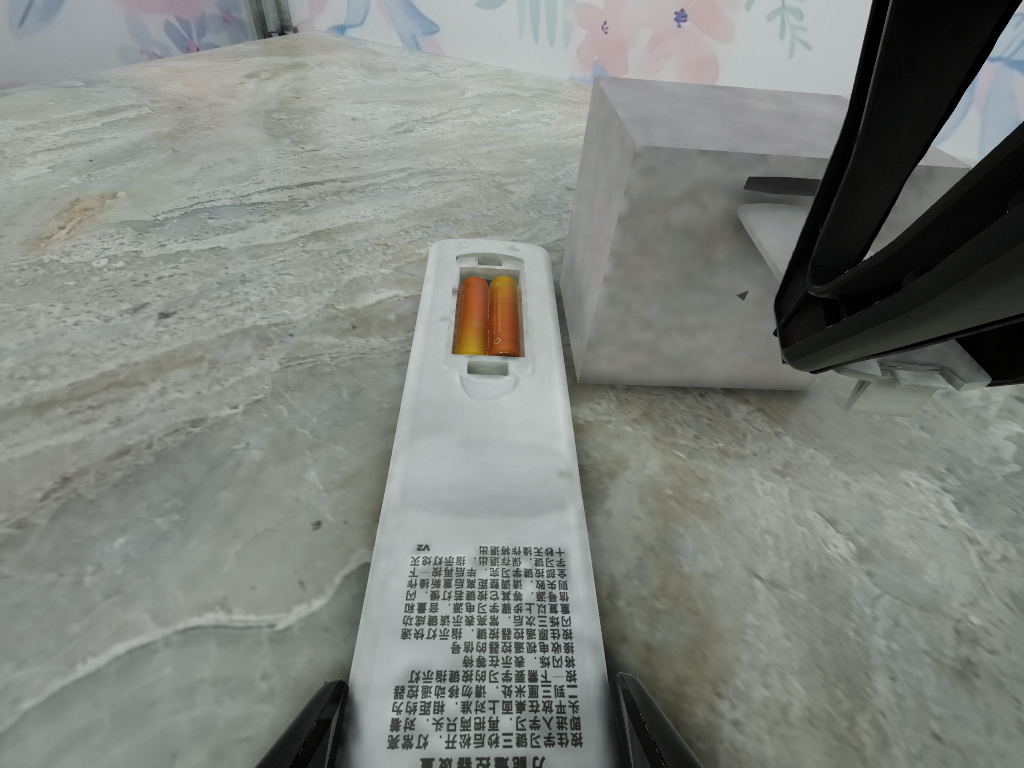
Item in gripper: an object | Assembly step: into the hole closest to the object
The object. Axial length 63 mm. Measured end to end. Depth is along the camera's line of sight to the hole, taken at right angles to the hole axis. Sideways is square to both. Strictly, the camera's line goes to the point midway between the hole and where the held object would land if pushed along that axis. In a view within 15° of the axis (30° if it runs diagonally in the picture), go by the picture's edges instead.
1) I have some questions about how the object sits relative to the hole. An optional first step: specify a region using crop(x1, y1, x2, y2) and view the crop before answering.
crop(560, 0, 1020, 460)
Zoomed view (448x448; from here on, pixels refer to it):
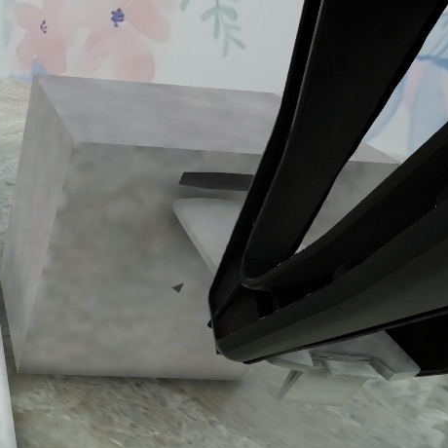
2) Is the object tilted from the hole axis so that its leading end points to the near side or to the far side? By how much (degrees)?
Far side, 5°
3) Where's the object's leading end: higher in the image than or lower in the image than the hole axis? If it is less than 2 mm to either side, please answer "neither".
Lower
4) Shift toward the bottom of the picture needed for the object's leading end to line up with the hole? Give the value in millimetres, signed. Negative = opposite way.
-5.3
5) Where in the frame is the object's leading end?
(217, 203)
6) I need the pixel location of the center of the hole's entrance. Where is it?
(230, 181)
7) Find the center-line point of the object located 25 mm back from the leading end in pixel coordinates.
(256, 254)
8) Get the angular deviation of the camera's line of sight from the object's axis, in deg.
34°
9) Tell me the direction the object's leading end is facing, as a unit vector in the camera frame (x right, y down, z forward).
[0.06, -0.70, 0.71]
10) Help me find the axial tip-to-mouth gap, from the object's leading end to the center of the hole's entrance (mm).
2.5 mm
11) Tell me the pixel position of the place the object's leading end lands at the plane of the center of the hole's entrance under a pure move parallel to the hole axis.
(213, 199)
